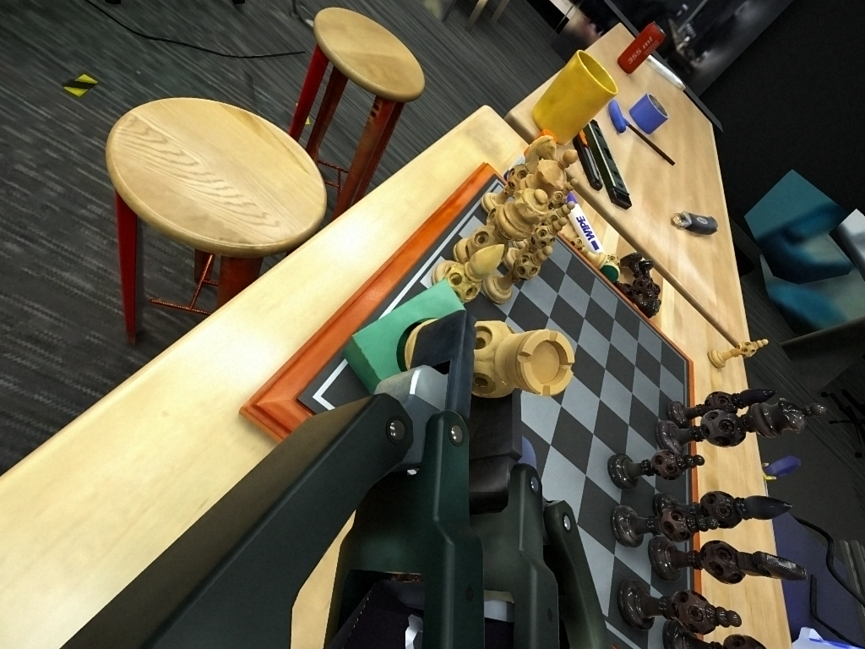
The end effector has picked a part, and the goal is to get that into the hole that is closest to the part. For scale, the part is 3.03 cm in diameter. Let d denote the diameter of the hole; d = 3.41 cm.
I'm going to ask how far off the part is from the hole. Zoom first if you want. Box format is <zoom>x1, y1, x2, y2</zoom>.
<zoom>320, 230, 590, 500</zoom>
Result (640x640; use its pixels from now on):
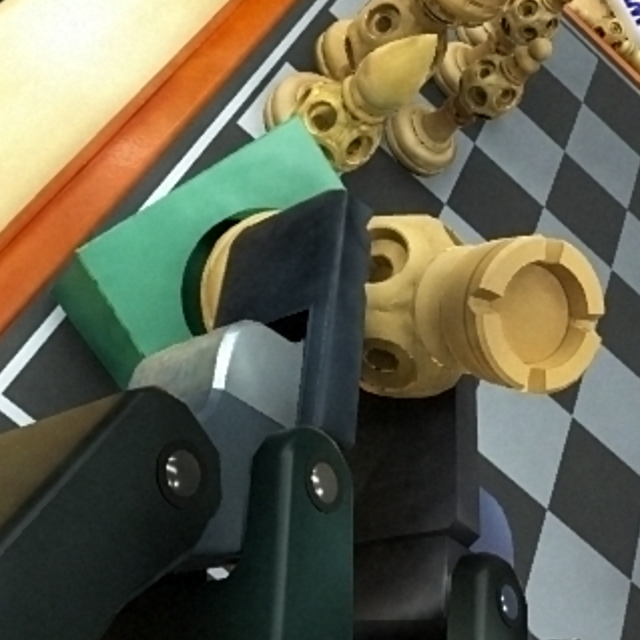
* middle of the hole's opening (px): (265, 292)
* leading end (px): (274, 293)
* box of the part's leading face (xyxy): [198, 212, 346, 374]
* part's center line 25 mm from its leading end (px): (335, 296)
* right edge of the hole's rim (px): (348, 292)
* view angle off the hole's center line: 11°
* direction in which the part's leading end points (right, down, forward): [-0.38, 0.05, 0.92]

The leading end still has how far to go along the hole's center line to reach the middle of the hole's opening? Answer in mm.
Unclear when looking along the axis: probably 10 to 29 mm. A side view would settle it.
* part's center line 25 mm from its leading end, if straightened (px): (305, 296)
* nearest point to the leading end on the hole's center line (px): (279, 293)
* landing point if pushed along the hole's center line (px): (261, 291)

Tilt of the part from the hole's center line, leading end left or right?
left

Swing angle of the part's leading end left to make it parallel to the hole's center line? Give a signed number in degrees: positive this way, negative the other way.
-12

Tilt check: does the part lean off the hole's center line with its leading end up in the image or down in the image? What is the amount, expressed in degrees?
0°
